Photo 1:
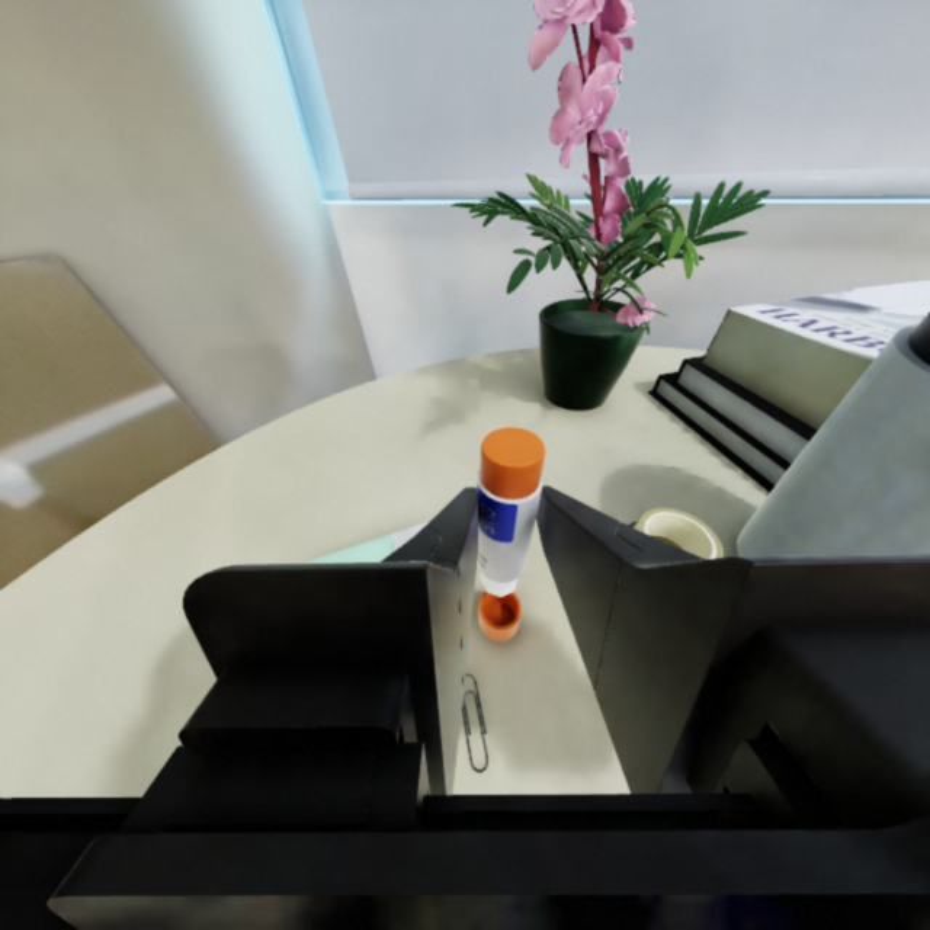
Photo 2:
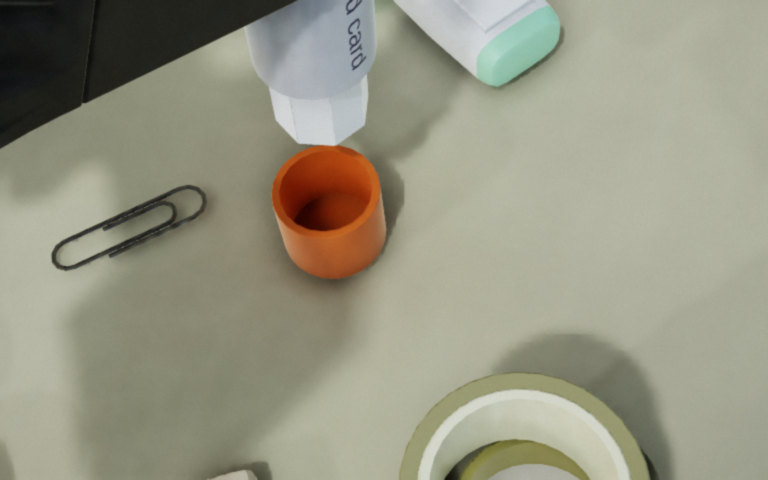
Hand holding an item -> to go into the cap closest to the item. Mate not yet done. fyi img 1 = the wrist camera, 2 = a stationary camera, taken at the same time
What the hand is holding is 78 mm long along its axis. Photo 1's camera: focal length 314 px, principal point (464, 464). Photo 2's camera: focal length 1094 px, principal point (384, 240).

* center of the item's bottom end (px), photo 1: (499, 578)
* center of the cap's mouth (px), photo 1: (499, 606)
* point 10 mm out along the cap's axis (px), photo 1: (500, 598)
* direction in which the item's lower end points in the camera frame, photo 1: [0.02, 0.73, 0.68]
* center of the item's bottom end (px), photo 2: (322, 107)
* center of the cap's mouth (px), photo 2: (325, 190)
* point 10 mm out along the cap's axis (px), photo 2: (319, 162)
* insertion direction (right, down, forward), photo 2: [0.07, 0.47, 0.88]
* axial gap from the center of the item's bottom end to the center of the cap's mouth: 25 mm
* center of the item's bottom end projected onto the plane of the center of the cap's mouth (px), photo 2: (337, 181)
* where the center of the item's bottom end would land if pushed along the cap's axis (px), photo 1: (497, 601)
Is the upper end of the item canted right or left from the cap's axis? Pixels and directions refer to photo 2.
right
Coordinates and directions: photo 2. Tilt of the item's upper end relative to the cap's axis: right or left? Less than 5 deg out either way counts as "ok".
ok
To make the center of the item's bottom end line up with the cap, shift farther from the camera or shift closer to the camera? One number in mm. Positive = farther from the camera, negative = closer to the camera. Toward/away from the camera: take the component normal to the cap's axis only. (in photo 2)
-1
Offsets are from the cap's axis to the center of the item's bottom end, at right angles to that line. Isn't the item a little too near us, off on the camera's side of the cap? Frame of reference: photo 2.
No
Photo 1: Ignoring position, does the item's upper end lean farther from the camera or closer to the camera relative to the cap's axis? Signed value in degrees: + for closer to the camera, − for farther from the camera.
-2
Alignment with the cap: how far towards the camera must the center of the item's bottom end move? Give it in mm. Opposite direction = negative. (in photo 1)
2
